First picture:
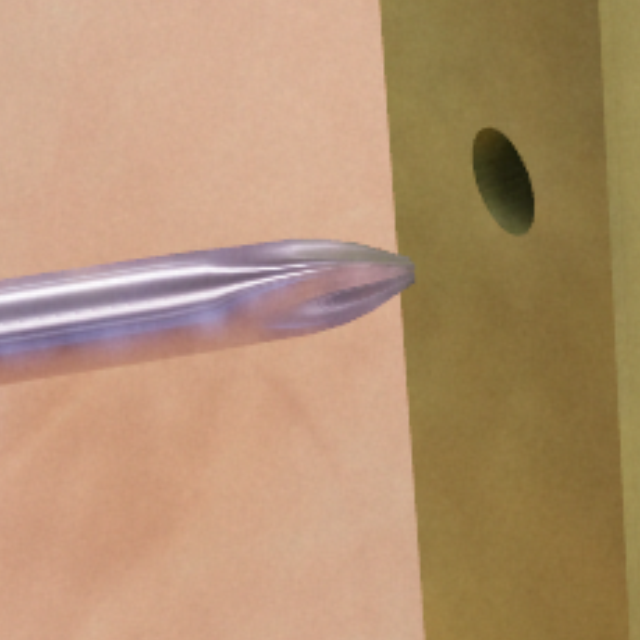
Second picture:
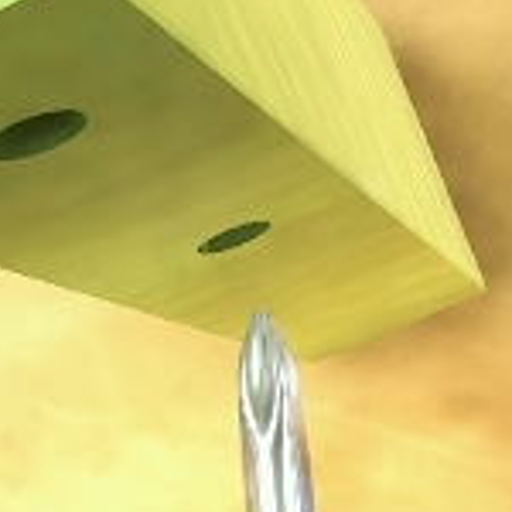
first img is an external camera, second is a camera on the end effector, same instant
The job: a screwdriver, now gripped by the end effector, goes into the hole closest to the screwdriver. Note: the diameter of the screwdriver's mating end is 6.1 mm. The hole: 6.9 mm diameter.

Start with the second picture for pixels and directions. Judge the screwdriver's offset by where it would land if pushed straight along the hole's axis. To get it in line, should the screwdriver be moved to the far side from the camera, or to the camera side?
To the camera side, 4.5 mm.
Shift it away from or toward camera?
Toward
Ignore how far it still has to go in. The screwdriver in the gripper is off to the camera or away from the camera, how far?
Away from the camera, 4.5 mm.
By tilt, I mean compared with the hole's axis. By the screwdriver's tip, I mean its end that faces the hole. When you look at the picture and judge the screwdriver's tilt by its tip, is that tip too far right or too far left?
The tip is too far right.
